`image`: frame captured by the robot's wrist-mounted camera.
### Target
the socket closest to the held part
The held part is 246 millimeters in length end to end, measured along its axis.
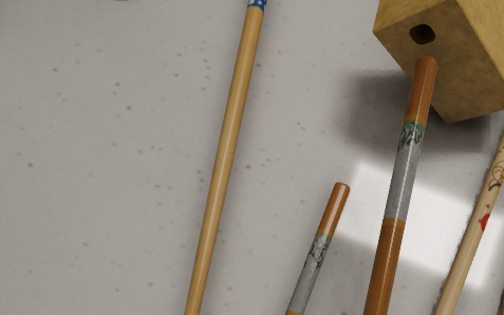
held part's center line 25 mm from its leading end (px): [412, 131]
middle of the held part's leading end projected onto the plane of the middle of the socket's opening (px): [432, 35]
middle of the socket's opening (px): [422, 34]
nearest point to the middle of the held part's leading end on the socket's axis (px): [416, 61]
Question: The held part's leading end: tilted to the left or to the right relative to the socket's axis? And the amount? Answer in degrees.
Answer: 0 degrees
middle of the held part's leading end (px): [427, 62]
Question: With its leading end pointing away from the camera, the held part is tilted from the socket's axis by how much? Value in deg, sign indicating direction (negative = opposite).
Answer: -1
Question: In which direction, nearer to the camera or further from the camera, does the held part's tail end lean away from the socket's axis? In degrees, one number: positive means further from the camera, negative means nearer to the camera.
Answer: +1
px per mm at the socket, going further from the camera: 2.4
